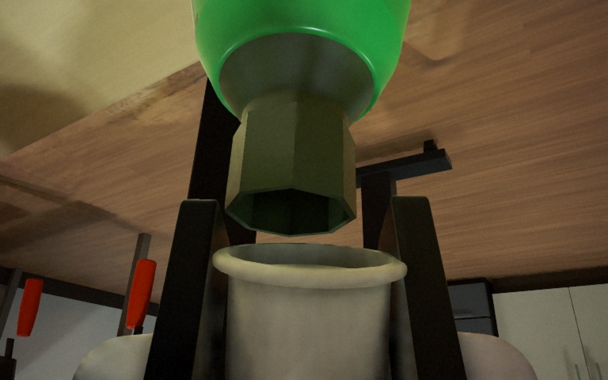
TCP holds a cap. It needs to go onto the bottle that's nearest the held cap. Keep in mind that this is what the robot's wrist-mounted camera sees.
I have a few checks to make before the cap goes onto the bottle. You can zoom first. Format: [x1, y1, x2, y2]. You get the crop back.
[130, 10, 500, 380]
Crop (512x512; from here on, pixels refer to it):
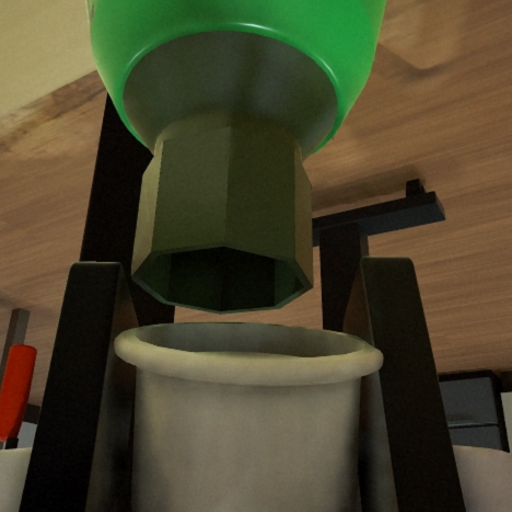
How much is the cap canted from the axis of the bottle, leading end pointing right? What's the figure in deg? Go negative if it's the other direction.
0
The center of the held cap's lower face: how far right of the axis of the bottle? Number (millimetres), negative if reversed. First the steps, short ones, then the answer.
Leading end at [249, 337], bottle at [222, 283]
Gap along the axis ≈ 12.2 mm
Pushed straight on, it lands at [251, 256]
Its miss has a component of 28.3 px right
Scale that way ≈ 6.55 px/mm
Offset = 28.3 / 6.55 = 4.3 mm
Answer: +4.3
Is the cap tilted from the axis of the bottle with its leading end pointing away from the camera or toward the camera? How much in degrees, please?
toward, 26 deg
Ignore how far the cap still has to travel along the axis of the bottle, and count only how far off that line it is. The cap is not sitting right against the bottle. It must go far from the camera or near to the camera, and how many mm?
Far from the camera, by 10.4 mm.
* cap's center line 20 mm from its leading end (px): [243, 485]
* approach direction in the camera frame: [0.03, -0.90, 0.44]
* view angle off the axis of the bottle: 67 deg
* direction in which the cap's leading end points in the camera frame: [0.04, -1.00, 0.01]
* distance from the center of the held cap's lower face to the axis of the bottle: 11.3 mm
